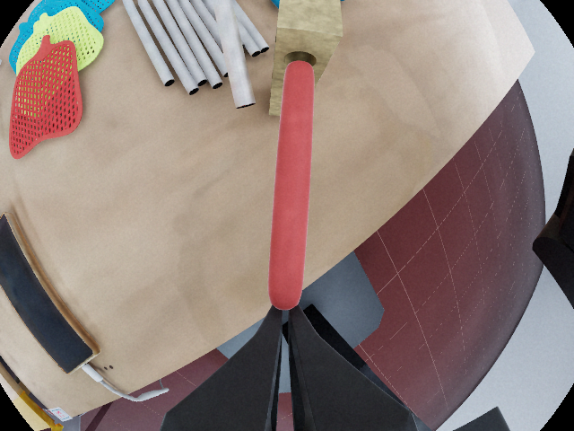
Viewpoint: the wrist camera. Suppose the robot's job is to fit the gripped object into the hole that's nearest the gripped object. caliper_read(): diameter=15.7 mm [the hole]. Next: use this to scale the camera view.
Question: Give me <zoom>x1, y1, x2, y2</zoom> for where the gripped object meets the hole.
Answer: <zoom>200, 0, 410, 210</zoom>
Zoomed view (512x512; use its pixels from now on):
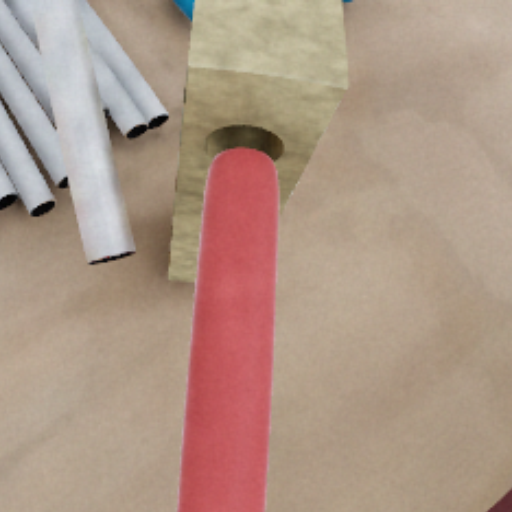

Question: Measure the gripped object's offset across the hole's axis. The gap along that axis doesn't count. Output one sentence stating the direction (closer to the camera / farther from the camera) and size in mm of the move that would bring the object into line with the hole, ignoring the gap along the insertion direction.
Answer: Move it 5.5 mm farther from the camera.

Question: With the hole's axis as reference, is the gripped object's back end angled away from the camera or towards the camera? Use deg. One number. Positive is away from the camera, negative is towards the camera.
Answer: -4

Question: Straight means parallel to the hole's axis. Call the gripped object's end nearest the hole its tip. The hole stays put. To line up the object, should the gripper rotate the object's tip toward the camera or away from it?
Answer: Rotate the tip 4° toward the camera.

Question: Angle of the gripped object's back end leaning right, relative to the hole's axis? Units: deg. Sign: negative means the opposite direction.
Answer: -1
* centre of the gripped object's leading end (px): [243, 164]
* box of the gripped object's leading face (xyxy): [210, 145, 276, 182]
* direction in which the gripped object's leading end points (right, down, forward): [0.07, -1.00, -0.01]
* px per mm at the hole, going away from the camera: 2.7
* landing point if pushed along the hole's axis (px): [245, 132]
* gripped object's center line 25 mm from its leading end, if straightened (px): [238, 286]
